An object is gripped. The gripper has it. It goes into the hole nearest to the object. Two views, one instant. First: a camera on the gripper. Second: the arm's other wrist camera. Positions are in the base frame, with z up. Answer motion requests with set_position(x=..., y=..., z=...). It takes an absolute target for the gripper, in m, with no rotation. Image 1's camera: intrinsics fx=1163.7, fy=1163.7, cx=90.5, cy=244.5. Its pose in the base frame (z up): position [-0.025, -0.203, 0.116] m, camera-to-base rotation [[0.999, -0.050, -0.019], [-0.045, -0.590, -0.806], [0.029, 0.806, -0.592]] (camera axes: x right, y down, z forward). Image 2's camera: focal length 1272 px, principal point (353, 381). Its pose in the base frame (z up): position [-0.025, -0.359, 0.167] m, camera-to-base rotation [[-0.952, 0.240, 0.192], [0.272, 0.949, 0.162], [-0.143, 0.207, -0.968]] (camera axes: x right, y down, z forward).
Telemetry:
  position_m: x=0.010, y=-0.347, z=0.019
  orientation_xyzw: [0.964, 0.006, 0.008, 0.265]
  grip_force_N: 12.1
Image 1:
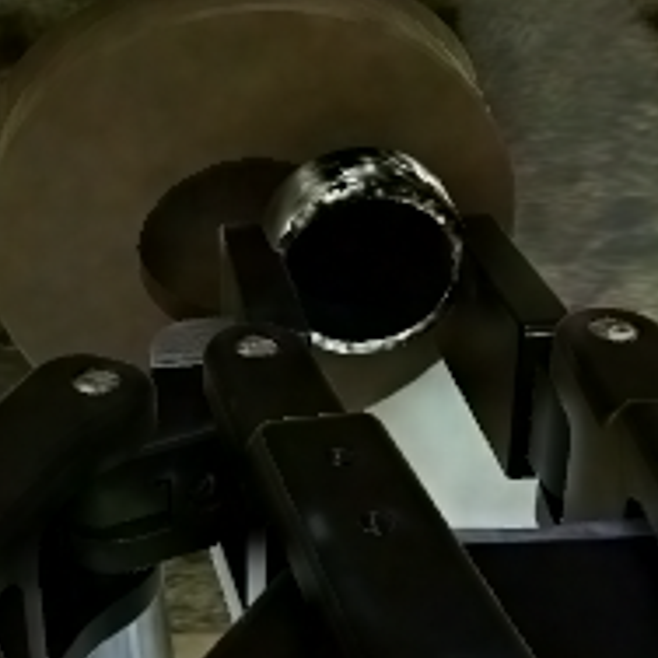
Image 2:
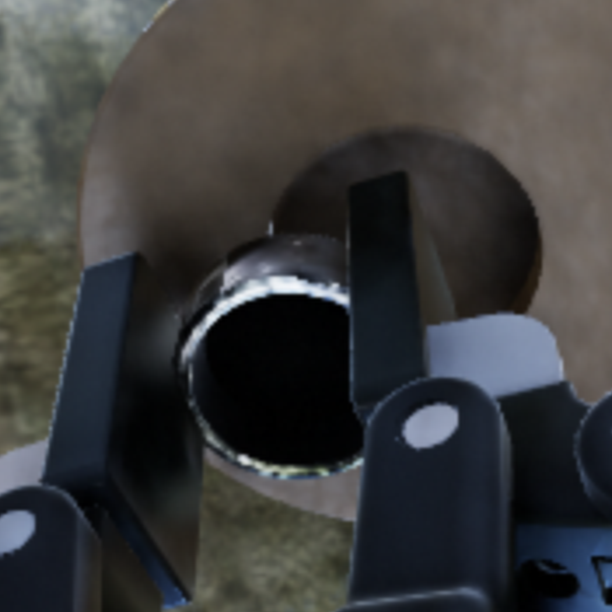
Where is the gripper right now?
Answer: x=0.010, y=-0.347, z=0.019
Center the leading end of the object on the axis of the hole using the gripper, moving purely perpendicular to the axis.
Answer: set_position(x=-0.005, y=-0.352, z=0.021)
